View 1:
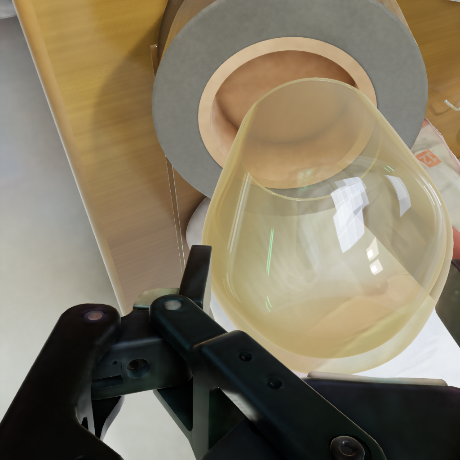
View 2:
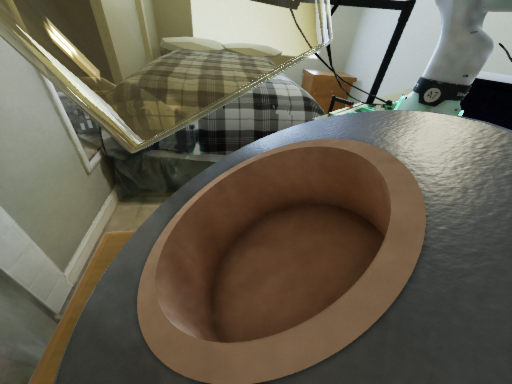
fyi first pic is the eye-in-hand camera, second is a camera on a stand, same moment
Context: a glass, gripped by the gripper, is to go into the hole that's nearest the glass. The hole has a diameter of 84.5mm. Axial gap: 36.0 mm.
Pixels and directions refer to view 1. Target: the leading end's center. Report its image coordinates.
[308, 144]

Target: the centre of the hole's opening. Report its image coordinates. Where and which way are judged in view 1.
[285, 123]

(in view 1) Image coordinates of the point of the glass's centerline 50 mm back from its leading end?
[317, 213]

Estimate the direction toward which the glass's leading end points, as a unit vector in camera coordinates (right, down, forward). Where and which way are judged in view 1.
[0.05, -0.69, 0.73]

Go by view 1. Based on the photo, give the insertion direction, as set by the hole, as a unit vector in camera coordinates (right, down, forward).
[0.05, -0.74, 0.67]

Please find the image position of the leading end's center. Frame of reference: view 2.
[227, 99]

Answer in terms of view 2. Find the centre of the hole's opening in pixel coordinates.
[255, 209]

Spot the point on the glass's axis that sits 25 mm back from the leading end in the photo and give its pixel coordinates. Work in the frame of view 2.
[183, 12]

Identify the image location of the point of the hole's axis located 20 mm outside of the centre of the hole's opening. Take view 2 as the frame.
[229, 165]

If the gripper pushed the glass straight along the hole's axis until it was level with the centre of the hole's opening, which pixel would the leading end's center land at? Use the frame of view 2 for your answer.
[269, 182]

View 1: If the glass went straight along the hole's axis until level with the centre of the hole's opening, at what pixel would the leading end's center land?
[304, 103]

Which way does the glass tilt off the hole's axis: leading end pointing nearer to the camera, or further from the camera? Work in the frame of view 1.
further

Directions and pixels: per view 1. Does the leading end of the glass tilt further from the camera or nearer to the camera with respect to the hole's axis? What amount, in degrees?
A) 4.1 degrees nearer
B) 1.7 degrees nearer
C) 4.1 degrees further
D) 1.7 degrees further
C

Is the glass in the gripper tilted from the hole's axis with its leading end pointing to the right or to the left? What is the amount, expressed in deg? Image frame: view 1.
left, 0.8 degrees

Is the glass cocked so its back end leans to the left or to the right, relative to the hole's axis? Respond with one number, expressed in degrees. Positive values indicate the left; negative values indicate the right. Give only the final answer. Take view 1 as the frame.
-0.8

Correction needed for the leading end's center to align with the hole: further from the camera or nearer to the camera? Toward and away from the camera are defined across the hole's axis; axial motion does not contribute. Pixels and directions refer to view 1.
further

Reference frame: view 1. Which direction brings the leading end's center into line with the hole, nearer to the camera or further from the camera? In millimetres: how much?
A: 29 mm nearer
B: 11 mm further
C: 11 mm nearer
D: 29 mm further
B

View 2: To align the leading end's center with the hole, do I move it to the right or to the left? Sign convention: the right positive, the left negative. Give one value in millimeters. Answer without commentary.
-10
